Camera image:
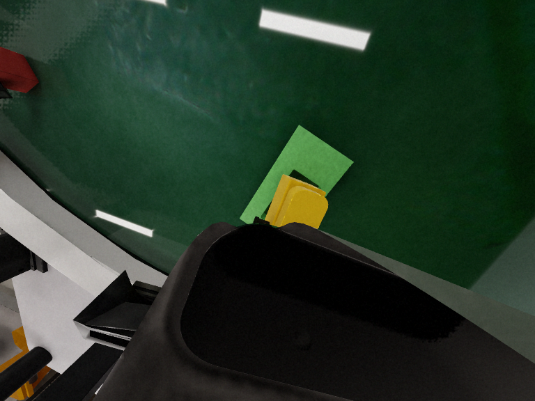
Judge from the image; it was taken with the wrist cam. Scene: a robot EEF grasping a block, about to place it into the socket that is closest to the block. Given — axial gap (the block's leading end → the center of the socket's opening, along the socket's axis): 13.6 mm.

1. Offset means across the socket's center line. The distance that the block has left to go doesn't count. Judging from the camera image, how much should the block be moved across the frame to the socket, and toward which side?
3.3 mm toward the right
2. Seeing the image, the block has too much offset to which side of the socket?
The left
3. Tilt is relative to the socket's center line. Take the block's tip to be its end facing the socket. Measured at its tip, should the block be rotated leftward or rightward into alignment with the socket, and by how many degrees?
Rightward, 13°
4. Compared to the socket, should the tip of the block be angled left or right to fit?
Right.
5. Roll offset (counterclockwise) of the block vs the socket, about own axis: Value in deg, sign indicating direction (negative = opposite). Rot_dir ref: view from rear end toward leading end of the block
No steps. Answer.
12
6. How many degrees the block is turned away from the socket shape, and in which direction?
12° counterclockwise
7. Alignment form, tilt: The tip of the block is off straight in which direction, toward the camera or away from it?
The tip is off straight by 3° away from the camera.
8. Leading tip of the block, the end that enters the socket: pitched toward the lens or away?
Away
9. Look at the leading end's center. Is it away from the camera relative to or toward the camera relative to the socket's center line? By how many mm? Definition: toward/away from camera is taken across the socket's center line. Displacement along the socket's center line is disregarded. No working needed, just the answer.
away, 1.2 mm
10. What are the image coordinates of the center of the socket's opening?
(289, 203)
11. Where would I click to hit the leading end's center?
(285, 207)
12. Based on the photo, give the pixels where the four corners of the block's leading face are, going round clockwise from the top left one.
(282, 173), (311, 184), (287, 237), (260, 229)
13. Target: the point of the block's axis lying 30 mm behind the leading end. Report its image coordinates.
(291, 218)
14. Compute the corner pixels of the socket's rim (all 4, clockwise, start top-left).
(293, 168), (321, 187), (285, 234), (260, 217)
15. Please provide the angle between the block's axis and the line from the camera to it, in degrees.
20 degrees
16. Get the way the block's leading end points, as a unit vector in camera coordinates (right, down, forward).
[-0.06, -0.26, 0.96]
